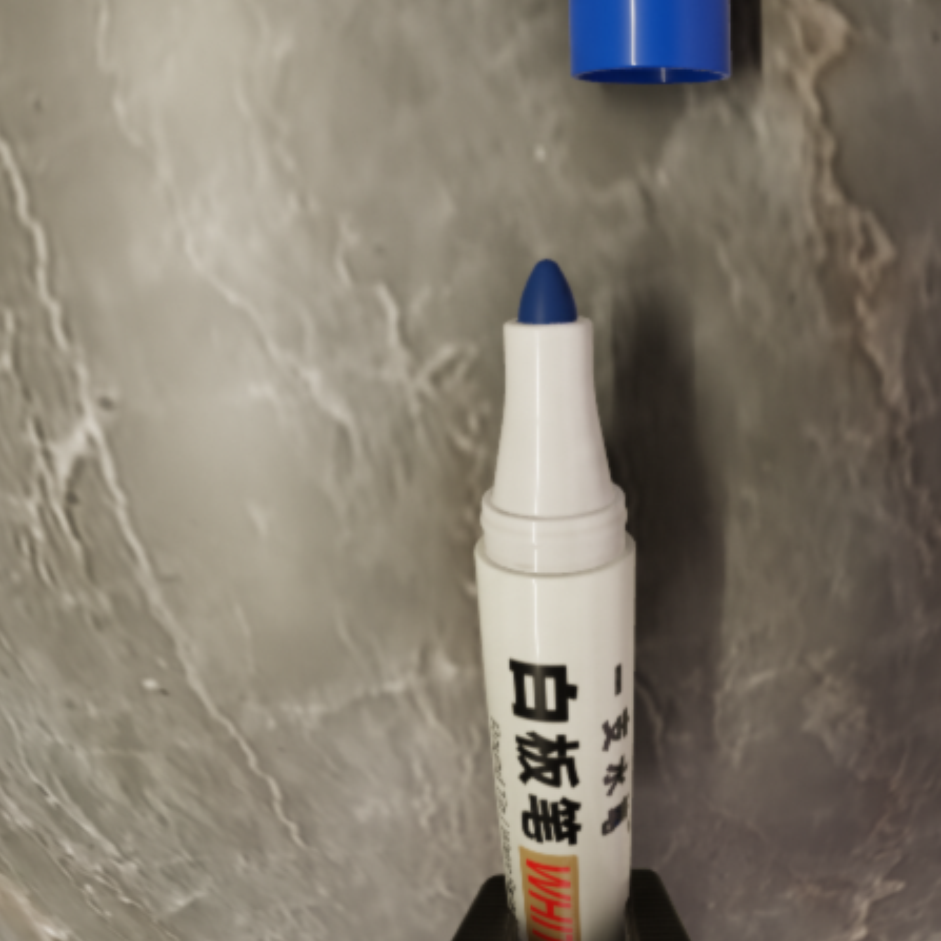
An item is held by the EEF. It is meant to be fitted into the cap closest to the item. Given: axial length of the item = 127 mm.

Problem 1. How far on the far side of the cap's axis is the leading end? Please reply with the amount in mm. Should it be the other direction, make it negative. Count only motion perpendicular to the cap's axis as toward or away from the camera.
-12.1
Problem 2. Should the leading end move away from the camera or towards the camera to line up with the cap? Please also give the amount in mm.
Away, 12.1 mm
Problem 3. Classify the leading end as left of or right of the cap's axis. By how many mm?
Left, 8.9 mm
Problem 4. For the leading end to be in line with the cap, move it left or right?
Right
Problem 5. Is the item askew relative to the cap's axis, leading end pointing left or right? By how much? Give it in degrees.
Right, 1°
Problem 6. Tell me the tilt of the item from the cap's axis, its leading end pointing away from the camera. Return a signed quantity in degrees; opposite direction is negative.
4
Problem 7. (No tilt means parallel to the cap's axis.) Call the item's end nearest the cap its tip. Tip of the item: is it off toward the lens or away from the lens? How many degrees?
Away from the lens, 4°
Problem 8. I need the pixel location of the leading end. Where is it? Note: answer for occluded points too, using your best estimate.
(546, 258)
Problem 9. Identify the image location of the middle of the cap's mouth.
(650, 76)
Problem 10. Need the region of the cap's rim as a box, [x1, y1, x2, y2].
[581, 68, 720, 83]
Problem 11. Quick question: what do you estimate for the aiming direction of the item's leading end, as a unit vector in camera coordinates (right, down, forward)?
[-0.01, -0.91, -0.41]
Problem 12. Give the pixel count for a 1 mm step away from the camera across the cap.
1.4
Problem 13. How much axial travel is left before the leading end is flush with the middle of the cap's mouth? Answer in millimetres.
15.4 mm
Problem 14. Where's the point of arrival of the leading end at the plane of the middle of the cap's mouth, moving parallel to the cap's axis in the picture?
(539, 61)
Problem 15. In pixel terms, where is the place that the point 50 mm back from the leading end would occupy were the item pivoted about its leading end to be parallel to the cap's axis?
(569, 761)
